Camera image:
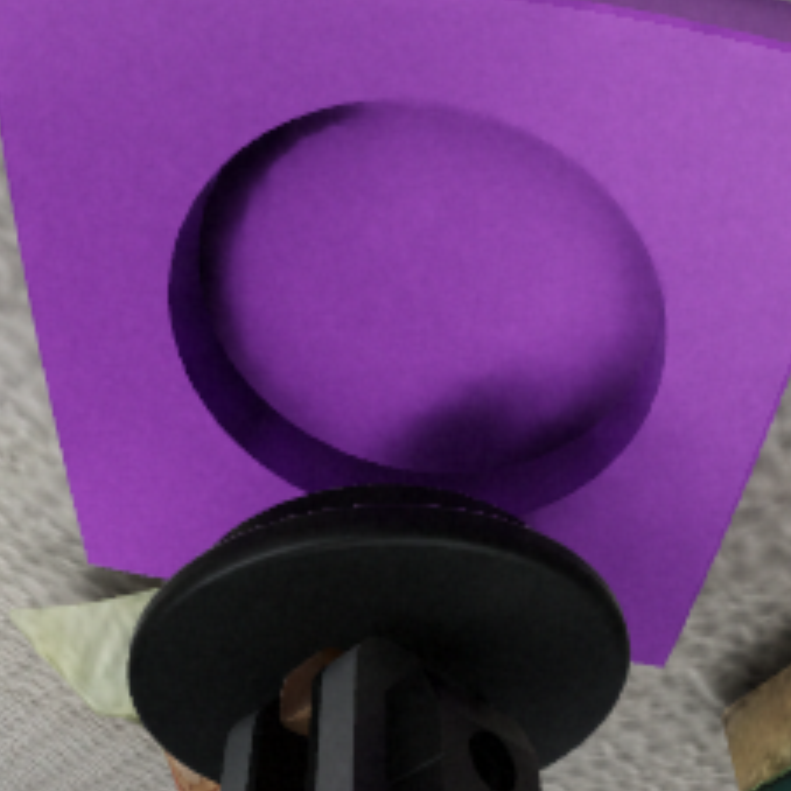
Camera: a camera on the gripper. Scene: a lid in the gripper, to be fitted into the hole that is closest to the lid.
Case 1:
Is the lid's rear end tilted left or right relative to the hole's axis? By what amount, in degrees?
right, 14°

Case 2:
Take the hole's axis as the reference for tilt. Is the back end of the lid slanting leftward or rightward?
It slants rightward.

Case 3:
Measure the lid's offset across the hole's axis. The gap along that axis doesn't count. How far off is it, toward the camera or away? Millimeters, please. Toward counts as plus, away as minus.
-26.3 mm

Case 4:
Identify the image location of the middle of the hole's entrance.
(409, 342)

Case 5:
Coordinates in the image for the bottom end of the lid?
(376, 620)

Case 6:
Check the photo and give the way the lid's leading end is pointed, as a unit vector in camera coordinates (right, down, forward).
[-0.04, -0.73, 0.68]

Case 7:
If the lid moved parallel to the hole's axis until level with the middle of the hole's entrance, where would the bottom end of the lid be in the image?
(405, 501)

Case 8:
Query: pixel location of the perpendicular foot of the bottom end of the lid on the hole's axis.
(375, 457)
